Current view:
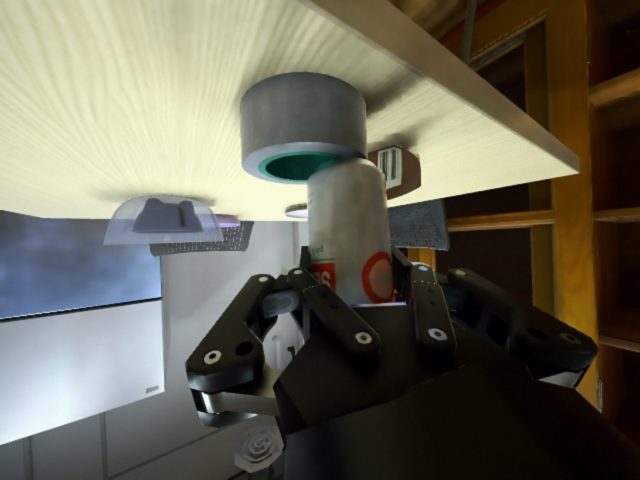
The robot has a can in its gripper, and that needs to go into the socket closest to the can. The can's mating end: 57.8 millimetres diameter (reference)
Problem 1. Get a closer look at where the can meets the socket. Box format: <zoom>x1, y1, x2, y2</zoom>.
<zoom>190, 60, 470, 340</zoom>
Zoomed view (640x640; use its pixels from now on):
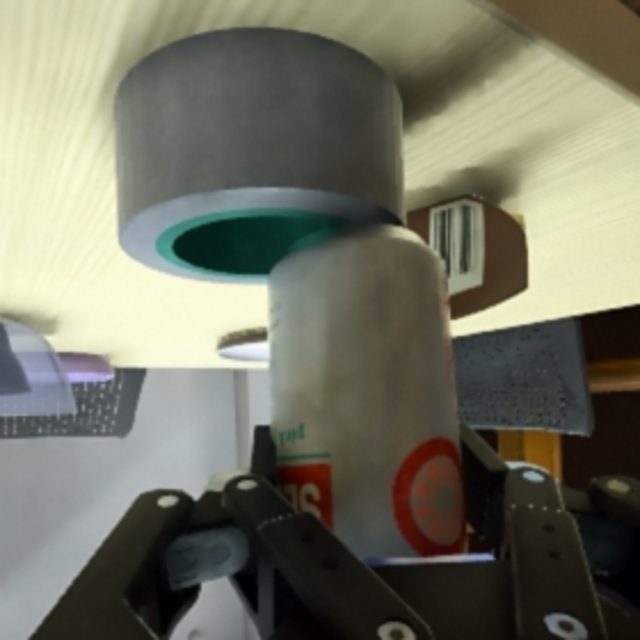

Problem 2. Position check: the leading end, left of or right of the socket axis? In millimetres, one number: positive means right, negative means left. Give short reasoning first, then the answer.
Leading end at (353, 256), socket at (264, 250)
Gap along the axis ≈ 4.3 mm
Pushed straight in, it lands at (353, 243)
Its miss has a component of 88.3 px right
Scale that way ≈ 3.01 px/mm
Offset = 88.3 / 3.01 = 29.3 mm
Answer: 29.3

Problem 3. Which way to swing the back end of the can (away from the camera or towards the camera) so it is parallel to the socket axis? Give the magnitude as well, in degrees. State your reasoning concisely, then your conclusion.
If it were straight, the can would be seen about 74° from end-on
It's seen about 66° from end-on
Its back end leans 74 - 66 = 8° towards the camera, so its leading end points away from the camera
Answer: 8° away
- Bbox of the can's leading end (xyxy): [282, 220, 427, 284]
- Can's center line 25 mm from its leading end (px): (357, 330)
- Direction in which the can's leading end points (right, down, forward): [-0.03, -0.99, 0.13]
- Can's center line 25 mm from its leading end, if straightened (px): (356, 332)
